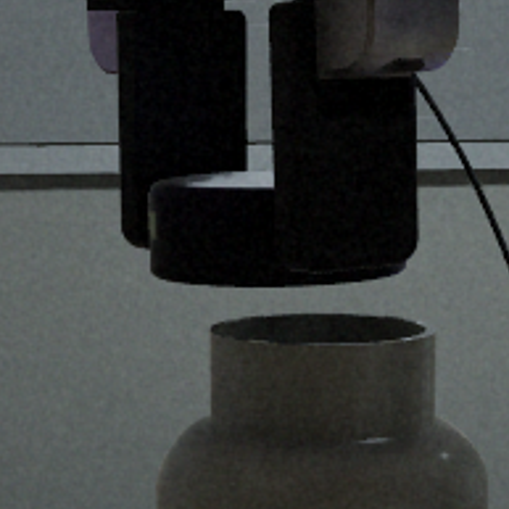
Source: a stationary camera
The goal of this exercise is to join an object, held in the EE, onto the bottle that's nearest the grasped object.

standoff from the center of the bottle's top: 0.70 cm
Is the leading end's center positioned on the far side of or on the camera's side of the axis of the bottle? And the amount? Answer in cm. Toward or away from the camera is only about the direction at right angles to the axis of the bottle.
Unclear from this view: somewhere between 0.80 cm to the far side and 2.00 cm to the far side. I'd look again from closer, or from another side.
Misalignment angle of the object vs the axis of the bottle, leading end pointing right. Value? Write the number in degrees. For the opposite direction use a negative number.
1
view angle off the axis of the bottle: 82°
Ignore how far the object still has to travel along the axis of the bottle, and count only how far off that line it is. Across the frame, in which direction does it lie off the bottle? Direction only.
left
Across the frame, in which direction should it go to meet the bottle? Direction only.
right
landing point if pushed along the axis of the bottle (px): [278, 315]
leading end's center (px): [278, 271]
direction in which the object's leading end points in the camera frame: [0.02, 0.98, 0.21]
